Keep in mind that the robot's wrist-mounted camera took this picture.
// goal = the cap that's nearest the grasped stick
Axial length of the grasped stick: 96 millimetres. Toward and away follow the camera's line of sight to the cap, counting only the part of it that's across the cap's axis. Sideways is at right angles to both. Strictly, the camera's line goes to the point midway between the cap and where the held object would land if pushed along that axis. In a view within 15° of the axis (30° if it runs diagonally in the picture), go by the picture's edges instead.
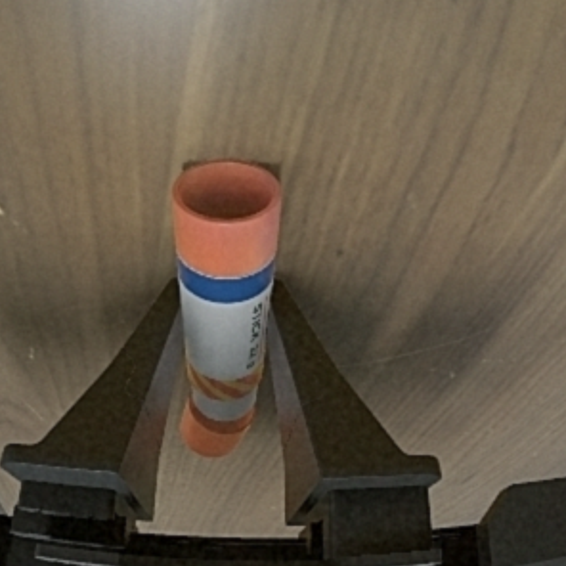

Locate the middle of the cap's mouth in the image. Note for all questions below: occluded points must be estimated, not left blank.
(222, 403)
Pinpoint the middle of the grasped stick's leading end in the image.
(224, 393)
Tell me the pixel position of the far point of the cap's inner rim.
(233, 378)
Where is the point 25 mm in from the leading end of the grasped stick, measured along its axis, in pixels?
(225, 356)
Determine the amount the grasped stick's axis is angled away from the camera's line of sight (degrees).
30
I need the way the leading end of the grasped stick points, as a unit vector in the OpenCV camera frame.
[0.04, 0.65, 0.76]
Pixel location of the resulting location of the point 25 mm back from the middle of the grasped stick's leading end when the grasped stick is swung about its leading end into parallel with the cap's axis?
(239, 357)
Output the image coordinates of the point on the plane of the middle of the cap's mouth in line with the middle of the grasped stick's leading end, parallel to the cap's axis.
(221, 399)
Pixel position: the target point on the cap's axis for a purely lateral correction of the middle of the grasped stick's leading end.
(225, 397)
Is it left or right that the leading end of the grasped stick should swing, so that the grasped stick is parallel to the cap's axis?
Left
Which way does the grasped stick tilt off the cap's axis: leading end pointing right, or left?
Right
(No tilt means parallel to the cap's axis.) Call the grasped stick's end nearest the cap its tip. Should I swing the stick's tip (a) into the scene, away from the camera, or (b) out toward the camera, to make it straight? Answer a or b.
b
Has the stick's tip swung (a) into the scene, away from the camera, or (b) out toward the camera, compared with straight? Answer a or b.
a
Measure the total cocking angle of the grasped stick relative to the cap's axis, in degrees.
12
